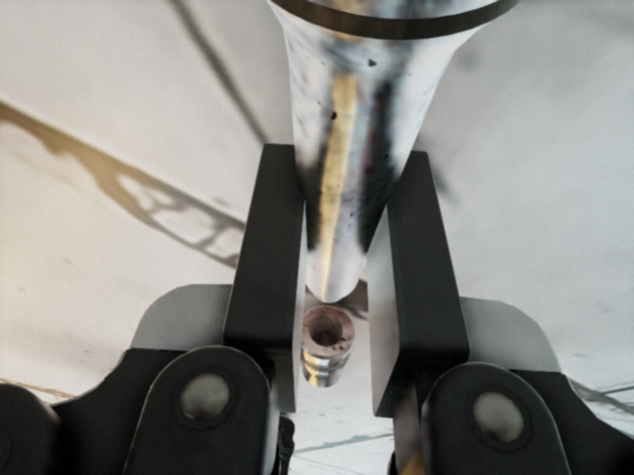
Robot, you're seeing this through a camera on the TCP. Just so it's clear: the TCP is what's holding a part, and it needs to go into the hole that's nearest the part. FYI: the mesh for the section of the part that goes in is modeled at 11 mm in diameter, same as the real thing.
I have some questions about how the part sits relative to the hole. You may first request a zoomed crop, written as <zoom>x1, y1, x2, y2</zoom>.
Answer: <zoom>200, 130, 450, 380</zoom>
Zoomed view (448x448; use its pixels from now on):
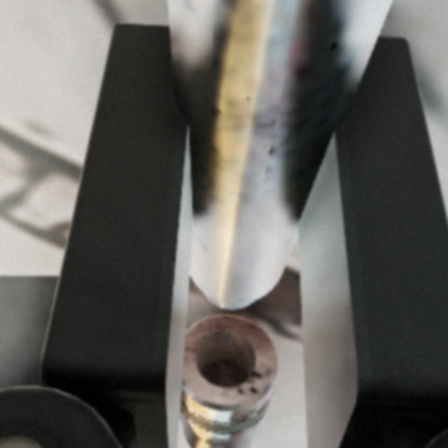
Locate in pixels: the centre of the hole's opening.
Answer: [225, 358]
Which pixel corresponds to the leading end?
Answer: [231, 277]
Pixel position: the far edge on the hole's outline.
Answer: [228, 331]
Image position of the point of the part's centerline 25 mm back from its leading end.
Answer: [239, 231]
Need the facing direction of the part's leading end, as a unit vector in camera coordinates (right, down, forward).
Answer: [-0.01, 0.36, 0.93]
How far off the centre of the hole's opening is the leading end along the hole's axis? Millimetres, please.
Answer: 34.5 mm
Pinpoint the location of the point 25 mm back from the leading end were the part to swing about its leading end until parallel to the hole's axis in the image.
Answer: [240, 185]
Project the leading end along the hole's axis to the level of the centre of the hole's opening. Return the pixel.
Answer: [224, 365]
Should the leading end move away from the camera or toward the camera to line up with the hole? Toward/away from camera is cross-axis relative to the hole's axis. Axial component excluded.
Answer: away
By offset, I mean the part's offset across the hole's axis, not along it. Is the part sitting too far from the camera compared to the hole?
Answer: No
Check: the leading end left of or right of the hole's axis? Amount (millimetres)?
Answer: 0.3 mm left
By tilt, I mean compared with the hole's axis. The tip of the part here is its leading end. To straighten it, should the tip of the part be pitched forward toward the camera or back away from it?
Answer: The tip should be pitched forward toward the camera.
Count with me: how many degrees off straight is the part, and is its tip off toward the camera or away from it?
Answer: 16.8 degrees, away from the camera.
